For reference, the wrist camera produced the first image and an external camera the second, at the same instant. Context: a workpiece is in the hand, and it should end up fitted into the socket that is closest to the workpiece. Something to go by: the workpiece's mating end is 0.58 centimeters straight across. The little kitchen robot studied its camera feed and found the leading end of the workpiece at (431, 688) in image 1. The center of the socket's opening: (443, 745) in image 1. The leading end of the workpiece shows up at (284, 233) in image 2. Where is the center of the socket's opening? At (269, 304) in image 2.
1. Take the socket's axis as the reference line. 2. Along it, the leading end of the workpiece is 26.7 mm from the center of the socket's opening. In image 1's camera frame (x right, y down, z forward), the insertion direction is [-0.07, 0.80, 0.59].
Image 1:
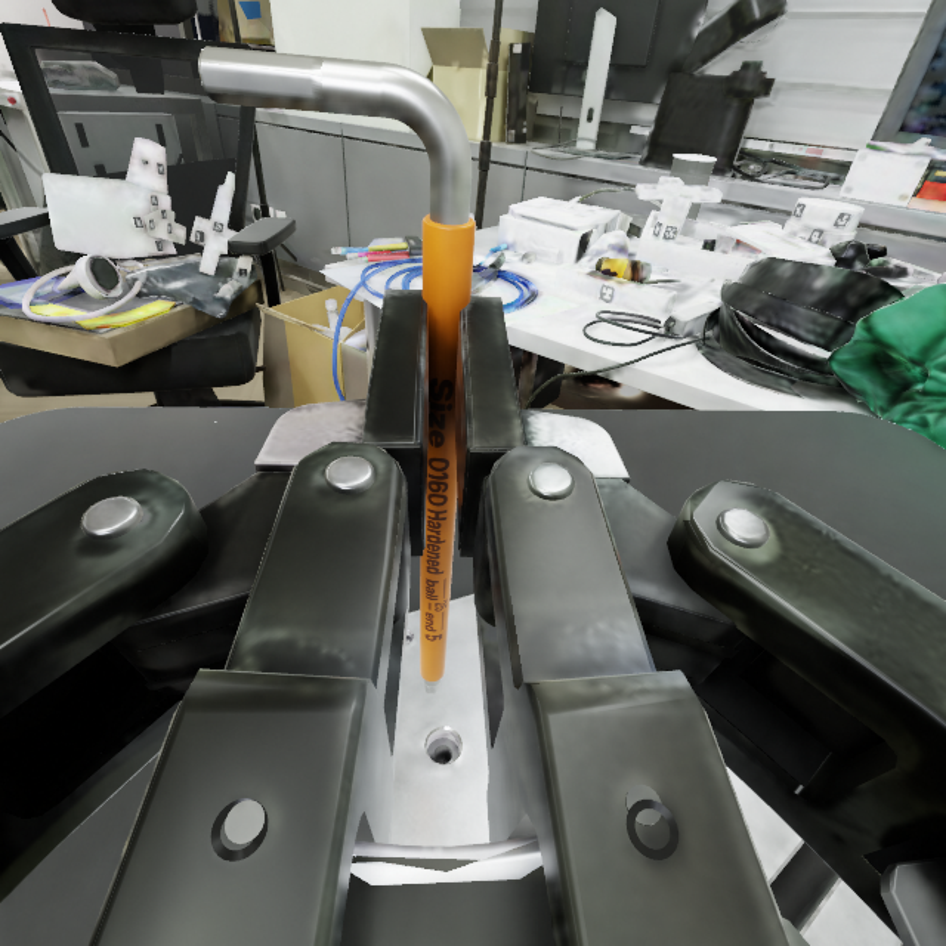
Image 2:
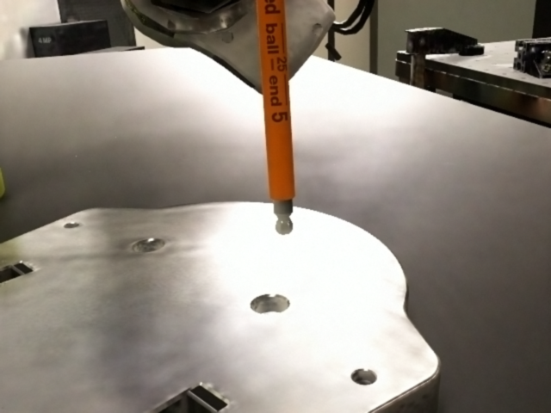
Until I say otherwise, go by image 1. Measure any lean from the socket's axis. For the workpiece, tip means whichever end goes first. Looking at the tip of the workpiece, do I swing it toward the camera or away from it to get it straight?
Toward
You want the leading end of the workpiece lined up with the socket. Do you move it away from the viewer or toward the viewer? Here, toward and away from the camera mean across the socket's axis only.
toward
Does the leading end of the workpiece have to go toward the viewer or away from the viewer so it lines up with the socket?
toward
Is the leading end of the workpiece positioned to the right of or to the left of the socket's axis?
left
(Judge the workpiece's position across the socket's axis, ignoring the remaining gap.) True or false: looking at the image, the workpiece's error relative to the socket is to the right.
False
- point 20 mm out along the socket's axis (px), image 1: (445, 714)
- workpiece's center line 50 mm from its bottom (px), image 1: (434, 594)
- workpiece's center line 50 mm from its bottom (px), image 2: (274, 64)
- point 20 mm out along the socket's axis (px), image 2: (266, 248)
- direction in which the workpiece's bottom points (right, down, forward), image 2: [0.06, 0.96, 0.28]
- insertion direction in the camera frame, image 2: [0.04, 0.93, 0.36]
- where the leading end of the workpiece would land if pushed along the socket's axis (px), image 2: (287, 309)
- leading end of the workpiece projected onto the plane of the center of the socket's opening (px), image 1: (430, 731)
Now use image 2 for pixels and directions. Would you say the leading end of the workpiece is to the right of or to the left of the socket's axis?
right
